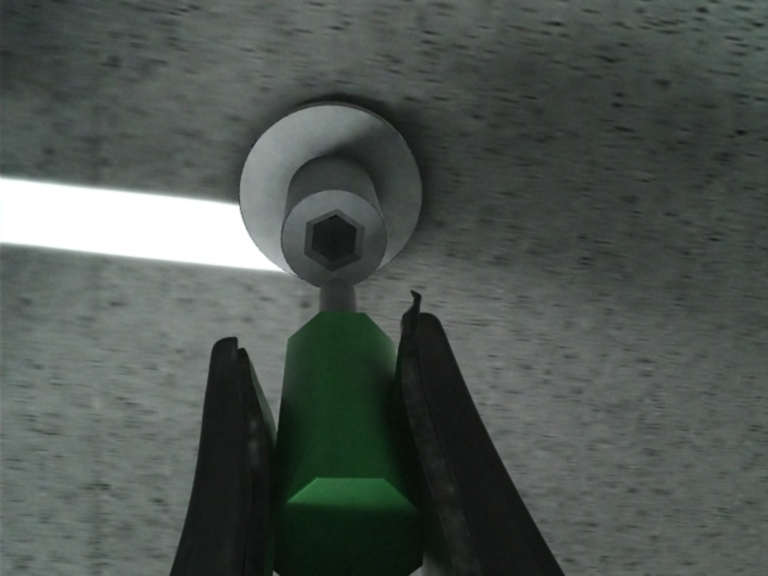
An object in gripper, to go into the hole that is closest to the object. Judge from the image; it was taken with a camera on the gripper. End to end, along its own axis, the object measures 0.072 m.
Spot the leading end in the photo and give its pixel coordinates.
[337, 282]
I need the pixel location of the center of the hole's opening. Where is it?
[334, 240]
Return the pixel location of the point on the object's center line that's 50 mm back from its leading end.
[342, 423]
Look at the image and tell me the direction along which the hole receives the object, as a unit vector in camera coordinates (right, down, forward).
[-0.08, -0.38, 0.92]
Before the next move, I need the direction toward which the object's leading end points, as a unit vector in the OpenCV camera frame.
[-0.08, -0.37, 0.93]
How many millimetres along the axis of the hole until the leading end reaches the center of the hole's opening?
11.0 mm
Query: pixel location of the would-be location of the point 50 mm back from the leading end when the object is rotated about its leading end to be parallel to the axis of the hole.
[346, 424]
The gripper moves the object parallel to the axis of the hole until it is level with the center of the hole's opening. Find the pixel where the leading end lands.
[335, 263]
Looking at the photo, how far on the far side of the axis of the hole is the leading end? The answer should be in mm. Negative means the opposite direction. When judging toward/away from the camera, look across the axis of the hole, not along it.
5.0
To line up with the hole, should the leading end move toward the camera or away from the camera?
toward
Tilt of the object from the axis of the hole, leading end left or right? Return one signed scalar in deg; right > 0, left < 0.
1
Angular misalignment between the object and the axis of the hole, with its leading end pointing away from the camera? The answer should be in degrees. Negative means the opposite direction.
0
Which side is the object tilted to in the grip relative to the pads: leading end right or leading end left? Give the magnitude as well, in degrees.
right, 1°
